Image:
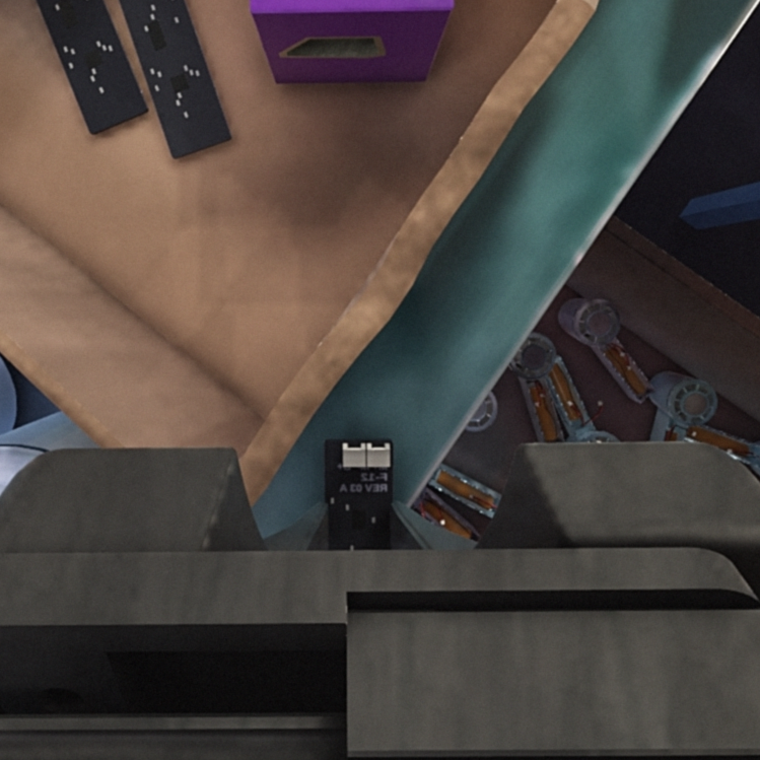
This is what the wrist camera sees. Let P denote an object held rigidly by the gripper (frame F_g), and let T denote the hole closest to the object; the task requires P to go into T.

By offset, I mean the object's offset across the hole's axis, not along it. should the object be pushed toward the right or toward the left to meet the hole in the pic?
toward the left
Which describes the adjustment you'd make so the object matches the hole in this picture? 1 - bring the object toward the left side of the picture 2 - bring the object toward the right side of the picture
1
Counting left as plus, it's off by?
-6 mm
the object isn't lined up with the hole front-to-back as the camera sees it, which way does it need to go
forward, toward the camera
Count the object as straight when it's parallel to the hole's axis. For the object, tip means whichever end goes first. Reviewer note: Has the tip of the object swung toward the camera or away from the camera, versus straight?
The tip has swung 10° toward the camera.
